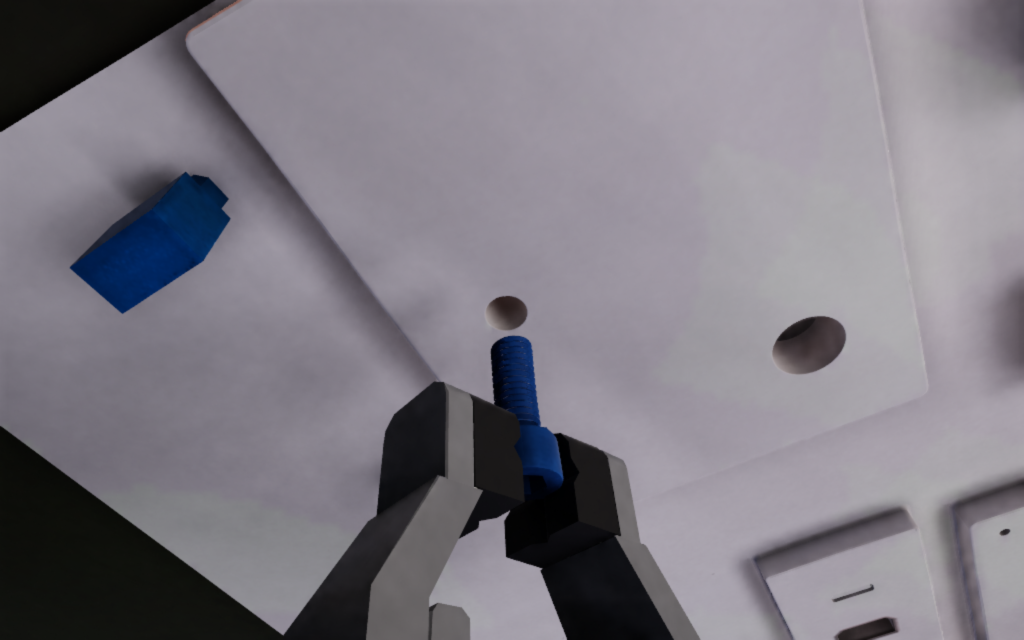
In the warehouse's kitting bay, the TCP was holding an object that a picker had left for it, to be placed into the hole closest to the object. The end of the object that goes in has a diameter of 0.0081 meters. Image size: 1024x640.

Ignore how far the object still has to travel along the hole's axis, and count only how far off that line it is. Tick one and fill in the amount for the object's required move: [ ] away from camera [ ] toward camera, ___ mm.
Away from camera, 6.7 mm

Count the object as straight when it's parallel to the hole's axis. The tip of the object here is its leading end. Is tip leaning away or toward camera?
toward
